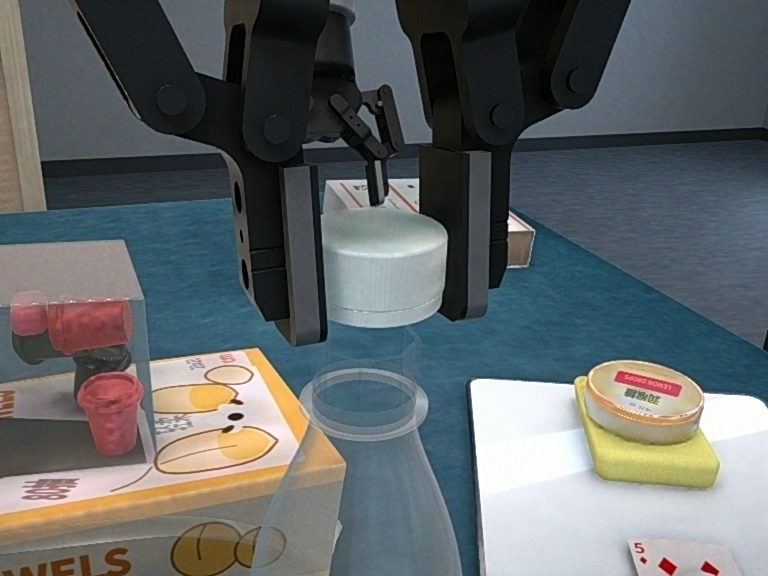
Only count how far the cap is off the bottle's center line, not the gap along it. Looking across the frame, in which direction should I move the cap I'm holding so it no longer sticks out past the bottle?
To the left.

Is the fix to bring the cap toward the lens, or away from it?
Away from the lens, 2.6 mm.

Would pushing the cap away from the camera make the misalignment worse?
No
